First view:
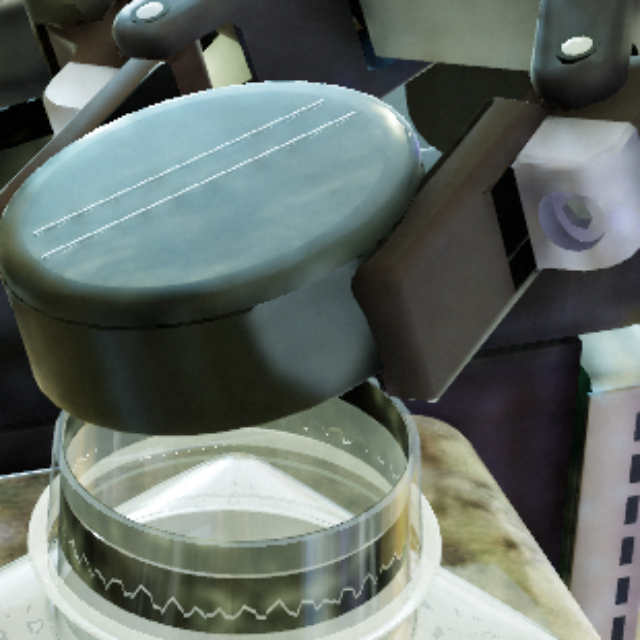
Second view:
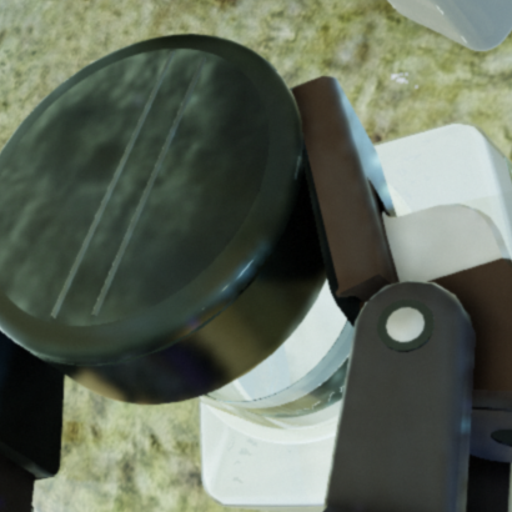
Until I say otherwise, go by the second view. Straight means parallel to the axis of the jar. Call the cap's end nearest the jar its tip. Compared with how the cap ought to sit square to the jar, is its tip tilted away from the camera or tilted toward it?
Away from the camera
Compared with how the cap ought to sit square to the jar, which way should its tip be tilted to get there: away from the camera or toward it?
Toward it
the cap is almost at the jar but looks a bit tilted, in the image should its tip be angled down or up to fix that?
its tip should be angled up.
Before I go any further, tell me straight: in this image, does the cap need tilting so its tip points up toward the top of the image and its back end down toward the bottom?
Yes
